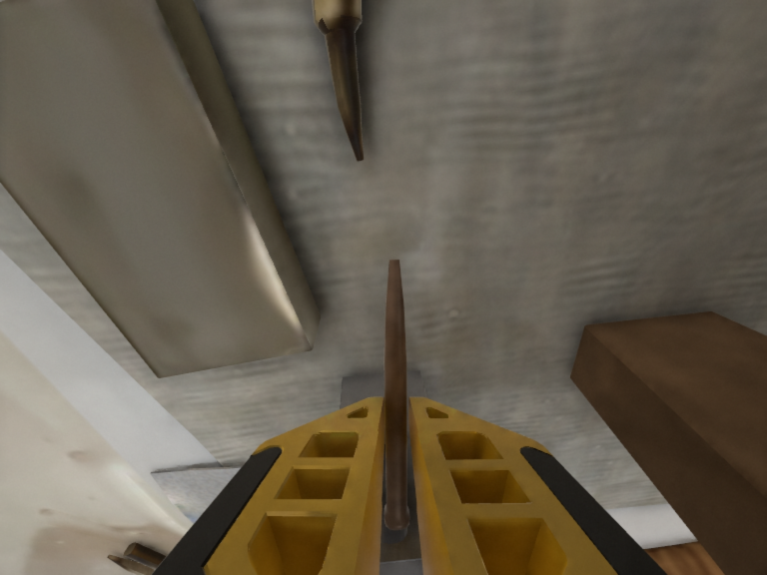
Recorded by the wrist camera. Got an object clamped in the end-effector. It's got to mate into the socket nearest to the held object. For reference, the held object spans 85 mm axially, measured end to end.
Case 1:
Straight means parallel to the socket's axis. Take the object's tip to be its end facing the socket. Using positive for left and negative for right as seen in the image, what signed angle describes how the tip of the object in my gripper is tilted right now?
2°
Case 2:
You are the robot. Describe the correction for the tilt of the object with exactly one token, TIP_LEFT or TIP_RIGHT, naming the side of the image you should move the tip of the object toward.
TIP_RIGHT
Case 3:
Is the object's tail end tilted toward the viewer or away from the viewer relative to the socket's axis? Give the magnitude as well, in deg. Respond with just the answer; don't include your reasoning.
Away, 19°
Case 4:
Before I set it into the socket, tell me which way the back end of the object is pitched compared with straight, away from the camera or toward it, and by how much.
Away from the camera by 19°
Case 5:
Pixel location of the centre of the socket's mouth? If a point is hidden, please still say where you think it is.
x=391, y=524
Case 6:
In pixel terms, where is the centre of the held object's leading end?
x=396, y=520
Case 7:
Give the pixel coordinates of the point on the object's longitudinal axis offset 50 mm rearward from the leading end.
x=395, y=378
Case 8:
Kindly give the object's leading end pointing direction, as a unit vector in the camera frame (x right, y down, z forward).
[0.02, 0.98, 0.18]
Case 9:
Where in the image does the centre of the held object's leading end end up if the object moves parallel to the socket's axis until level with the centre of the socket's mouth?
x=396, y=522
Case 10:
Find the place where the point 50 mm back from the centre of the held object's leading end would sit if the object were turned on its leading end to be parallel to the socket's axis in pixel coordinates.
x=391, y=421
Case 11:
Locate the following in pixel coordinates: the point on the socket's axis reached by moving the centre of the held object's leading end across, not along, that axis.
x=391, y=521
